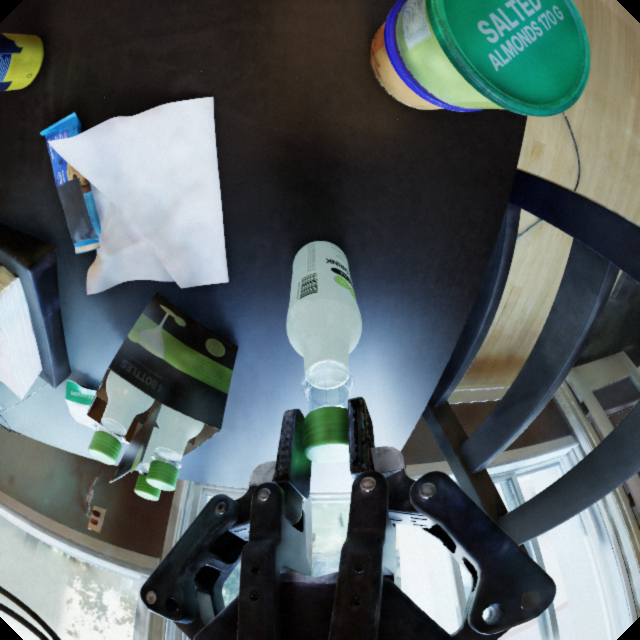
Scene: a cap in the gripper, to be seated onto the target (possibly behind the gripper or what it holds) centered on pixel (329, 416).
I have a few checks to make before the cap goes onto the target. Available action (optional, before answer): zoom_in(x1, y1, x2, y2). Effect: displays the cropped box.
zoom_in(280, 390, 380, 490)
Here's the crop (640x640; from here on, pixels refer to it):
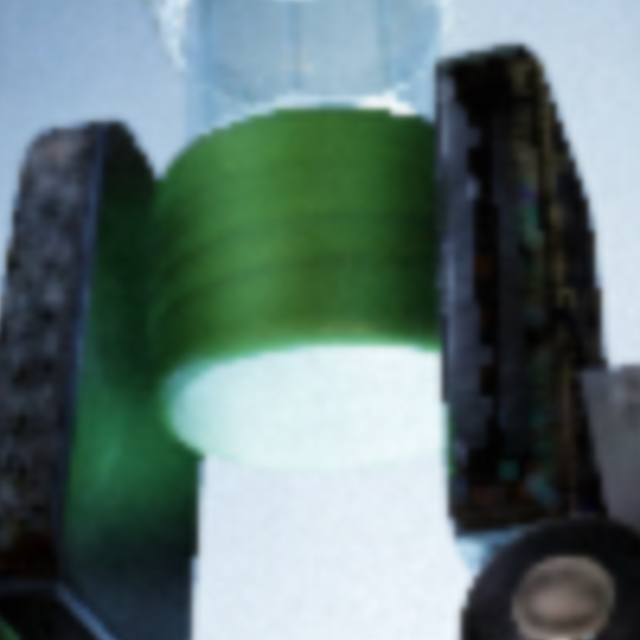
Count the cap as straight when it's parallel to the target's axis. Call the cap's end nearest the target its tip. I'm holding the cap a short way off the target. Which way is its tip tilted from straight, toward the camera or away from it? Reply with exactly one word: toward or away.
toward
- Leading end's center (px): [325, 193]
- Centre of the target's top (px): [318, 171]
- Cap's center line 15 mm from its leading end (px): [332, 378]
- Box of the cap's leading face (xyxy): [151, 99, 501, 273]
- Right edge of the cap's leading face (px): [501, 183]
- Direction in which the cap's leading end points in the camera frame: [-0.01, -0.65, 0.76]
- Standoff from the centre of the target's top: 3.7 mm
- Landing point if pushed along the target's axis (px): [323, 152]
